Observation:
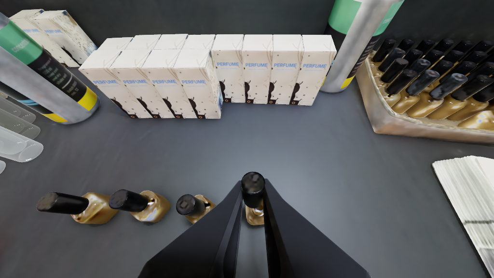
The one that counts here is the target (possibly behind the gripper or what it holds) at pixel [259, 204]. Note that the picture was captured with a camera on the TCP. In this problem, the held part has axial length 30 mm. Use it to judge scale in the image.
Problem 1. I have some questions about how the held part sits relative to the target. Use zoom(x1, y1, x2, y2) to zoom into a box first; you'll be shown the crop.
zoom(200, 140, 300, 240)
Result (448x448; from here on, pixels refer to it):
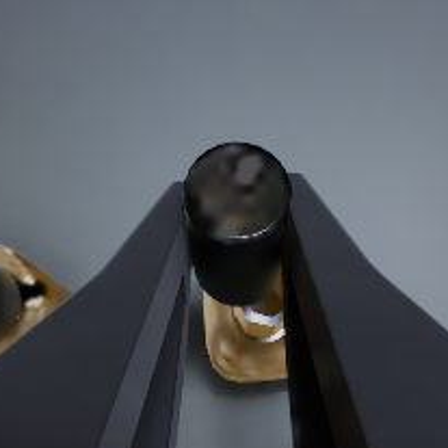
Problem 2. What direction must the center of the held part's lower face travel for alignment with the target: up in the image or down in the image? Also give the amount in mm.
4.0 mm down
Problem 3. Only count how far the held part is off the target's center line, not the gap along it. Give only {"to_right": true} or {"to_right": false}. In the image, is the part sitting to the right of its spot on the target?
{"to_right": false}
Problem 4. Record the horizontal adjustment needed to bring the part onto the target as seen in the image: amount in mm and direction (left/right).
5.1 mm right
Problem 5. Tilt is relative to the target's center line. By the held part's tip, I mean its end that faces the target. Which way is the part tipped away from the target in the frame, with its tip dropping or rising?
dropping
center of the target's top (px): [267, 290]
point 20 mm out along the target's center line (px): [272, 271]
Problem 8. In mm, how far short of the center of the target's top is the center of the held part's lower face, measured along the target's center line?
Unclear from nearly end-on: probably 0 to 11 mm. A side view would help.
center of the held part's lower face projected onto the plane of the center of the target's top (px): [237, 266]
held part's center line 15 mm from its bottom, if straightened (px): [238, 243]
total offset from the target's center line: 6.5 mm
